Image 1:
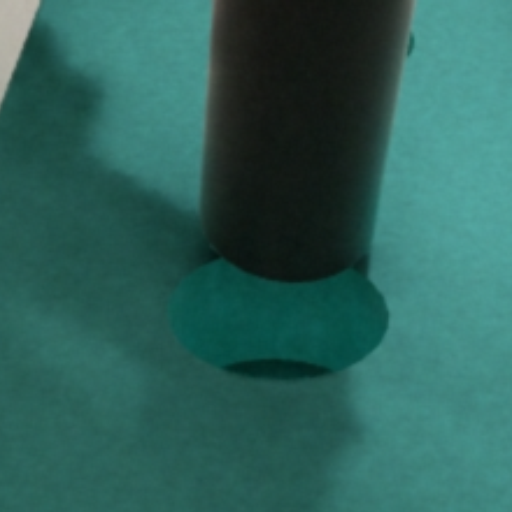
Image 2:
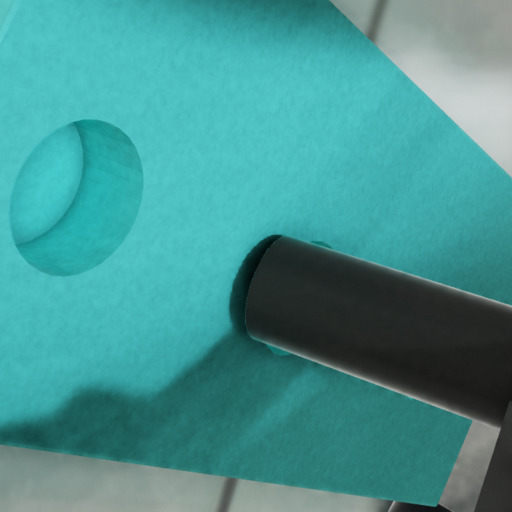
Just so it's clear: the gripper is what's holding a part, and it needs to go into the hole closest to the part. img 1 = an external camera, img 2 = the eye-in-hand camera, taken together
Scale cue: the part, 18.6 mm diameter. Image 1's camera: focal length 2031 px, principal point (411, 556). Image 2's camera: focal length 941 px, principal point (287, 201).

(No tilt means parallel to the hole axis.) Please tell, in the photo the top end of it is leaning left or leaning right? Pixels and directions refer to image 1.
right
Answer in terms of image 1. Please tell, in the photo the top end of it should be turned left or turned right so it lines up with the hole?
left
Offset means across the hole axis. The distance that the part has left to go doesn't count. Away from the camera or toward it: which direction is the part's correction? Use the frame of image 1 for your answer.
Toward the camera.
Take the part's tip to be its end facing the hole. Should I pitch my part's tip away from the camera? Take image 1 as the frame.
No.
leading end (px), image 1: (287, 216)
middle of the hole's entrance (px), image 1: (278, 312)
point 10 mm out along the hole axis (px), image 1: (280, 229)
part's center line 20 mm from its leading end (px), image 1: (304, 76)
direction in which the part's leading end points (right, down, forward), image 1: [-0.14, 0.55, 0.83]
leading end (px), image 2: (272, 287)
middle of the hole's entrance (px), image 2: (302, 298)
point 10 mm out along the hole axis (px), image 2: (344, 317)
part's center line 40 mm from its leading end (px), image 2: (496, 364)
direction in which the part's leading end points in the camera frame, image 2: [-0.88, -0.26, 0.40]
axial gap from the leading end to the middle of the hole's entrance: 2.7 mm
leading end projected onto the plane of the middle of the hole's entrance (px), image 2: (260, 282)
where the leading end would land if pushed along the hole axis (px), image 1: (286, 238)
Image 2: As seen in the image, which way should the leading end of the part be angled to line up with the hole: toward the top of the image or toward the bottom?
top
